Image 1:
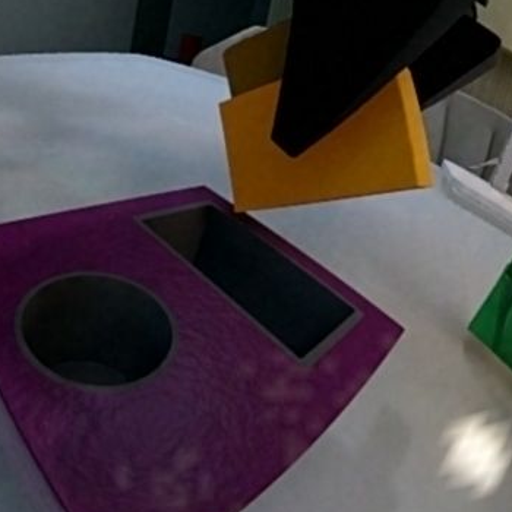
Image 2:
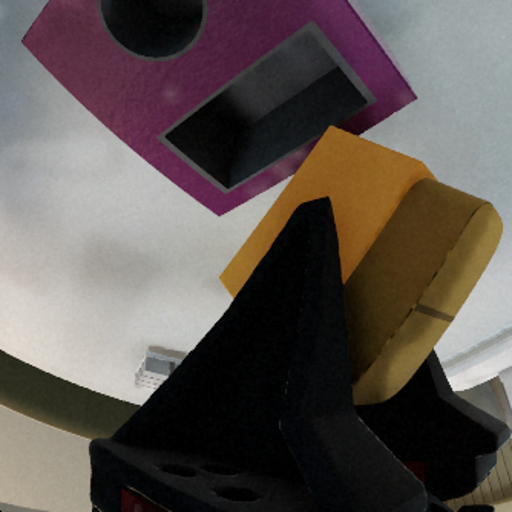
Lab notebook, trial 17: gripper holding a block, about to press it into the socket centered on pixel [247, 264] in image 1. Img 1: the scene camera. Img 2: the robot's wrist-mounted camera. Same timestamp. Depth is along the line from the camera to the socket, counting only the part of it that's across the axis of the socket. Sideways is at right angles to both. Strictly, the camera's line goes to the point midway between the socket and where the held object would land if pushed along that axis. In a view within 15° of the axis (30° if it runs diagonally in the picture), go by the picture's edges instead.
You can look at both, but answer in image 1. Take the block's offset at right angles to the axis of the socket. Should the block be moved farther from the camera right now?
No

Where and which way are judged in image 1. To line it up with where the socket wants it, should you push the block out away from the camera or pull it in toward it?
Pull in

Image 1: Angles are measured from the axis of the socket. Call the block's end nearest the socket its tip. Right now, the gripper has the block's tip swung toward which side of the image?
Right

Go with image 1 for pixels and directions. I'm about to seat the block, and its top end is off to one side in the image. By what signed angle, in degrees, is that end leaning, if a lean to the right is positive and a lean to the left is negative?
-30°

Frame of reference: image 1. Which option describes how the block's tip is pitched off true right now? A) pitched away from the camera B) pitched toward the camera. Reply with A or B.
B

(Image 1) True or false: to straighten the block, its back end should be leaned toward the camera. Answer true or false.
true

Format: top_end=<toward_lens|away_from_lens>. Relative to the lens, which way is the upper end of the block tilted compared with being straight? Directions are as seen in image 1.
top_end=away_from_lens

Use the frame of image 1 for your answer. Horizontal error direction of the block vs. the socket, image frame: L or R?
R

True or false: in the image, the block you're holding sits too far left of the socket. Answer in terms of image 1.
False
